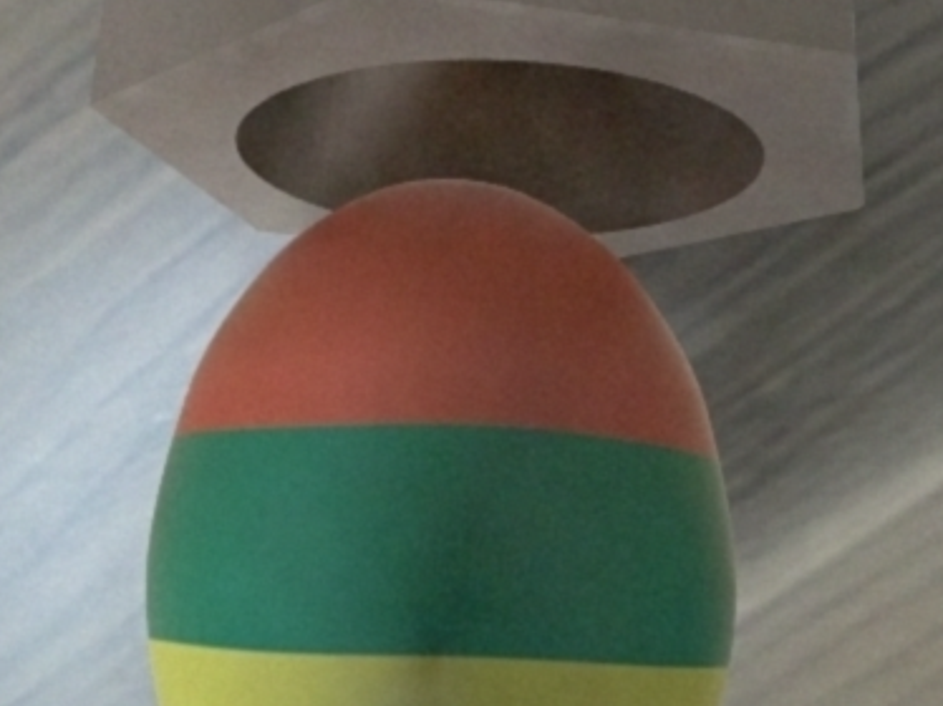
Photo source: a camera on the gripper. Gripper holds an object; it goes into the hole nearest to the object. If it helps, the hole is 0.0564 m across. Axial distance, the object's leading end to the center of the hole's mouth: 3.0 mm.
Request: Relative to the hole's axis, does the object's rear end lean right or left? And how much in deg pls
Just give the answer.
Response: Right, 1°
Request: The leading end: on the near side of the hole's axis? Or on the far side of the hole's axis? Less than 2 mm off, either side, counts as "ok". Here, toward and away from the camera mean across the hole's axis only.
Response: ok
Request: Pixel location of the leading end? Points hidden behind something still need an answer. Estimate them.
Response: [452, 188]
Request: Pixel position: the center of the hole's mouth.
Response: [496, 162]
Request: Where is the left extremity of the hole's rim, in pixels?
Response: [237, 151]
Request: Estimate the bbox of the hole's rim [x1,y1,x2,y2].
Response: [235, 59, 762, 236]
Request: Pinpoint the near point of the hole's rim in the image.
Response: [505, 59]
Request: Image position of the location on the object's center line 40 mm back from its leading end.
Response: [440, 575]
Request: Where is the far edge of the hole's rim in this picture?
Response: [490, 236]
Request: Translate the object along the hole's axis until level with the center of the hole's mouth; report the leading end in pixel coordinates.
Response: [453, 162]
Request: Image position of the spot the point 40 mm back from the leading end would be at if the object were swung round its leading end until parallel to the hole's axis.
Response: [434, 575]
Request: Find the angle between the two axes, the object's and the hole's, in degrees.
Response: 1°
